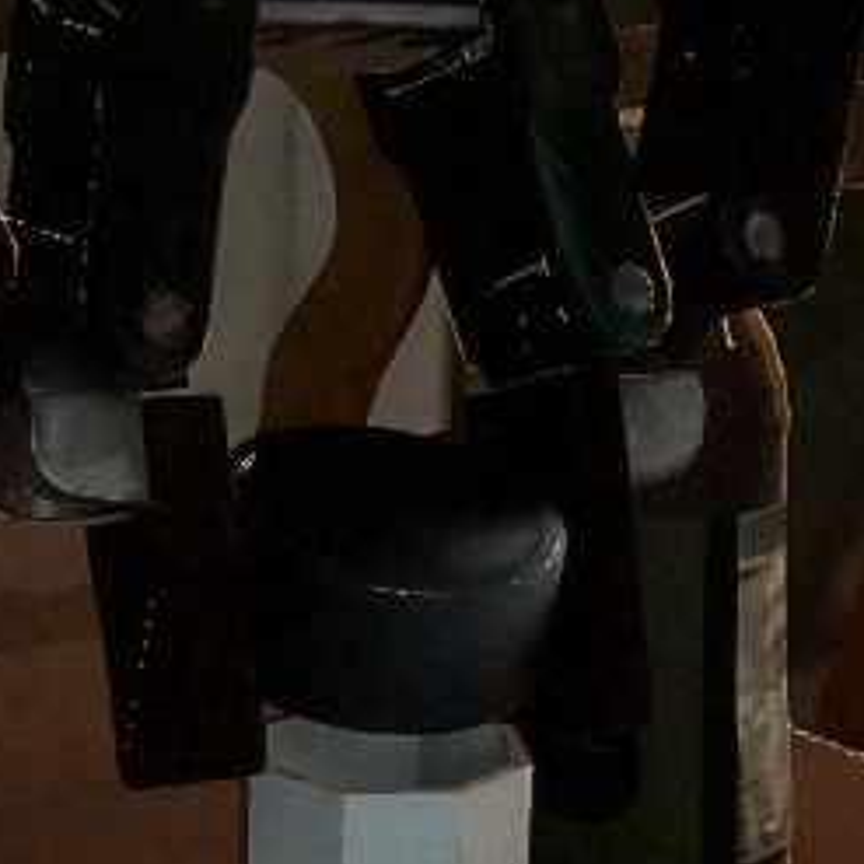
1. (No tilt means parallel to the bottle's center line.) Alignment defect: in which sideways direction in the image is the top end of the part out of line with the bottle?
Right

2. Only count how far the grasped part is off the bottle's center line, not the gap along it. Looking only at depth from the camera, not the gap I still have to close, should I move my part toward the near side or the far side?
Toward the near side.

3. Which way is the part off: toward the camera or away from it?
Away from the camera, 8 mm.

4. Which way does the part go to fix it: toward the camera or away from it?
Toward the camera, 8 mm.

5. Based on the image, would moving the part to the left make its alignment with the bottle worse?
Yes

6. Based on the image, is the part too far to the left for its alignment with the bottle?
Yes

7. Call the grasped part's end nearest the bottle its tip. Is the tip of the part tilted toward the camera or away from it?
away

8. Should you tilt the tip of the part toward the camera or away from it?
toward

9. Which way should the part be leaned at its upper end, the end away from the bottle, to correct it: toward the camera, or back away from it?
Back away from it
